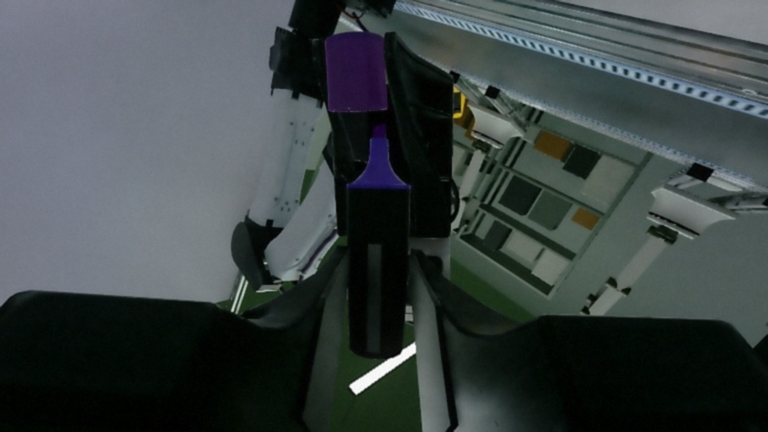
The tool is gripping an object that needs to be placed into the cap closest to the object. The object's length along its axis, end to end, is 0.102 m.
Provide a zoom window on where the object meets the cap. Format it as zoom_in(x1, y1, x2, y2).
zoom_in(290, 60, 480, 250)
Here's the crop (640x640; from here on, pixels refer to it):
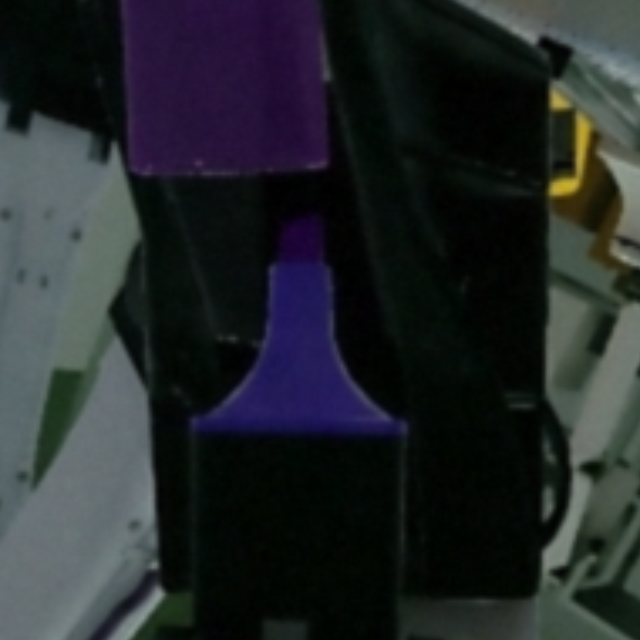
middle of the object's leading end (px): [302, 214]
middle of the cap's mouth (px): [229, 167]
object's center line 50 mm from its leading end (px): [296, 605]
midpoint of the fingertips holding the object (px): [297, 615]
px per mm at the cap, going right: 7.4
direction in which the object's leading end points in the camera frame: [0.02, -1.00, -0.07]
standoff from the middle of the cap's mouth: 7.1 mm
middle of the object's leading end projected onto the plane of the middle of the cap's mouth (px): [300, 155]
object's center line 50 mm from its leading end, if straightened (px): [315, 594]

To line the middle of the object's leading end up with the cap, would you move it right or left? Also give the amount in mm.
left, 9.3 mm

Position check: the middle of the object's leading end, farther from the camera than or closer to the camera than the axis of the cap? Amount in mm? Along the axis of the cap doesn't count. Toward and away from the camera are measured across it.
Can't tell exactly from this view: probably between 27.0 mm closer and 8.0 mm closer. I'd look again from closer, or from another side.

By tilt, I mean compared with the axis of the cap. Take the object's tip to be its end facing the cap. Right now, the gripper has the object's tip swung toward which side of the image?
Right

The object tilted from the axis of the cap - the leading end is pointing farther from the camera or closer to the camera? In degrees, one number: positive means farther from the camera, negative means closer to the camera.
7.9

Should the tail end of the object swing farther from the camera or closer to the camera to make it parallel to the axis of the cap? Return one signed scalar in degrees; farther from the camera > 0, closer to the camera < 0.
7.9
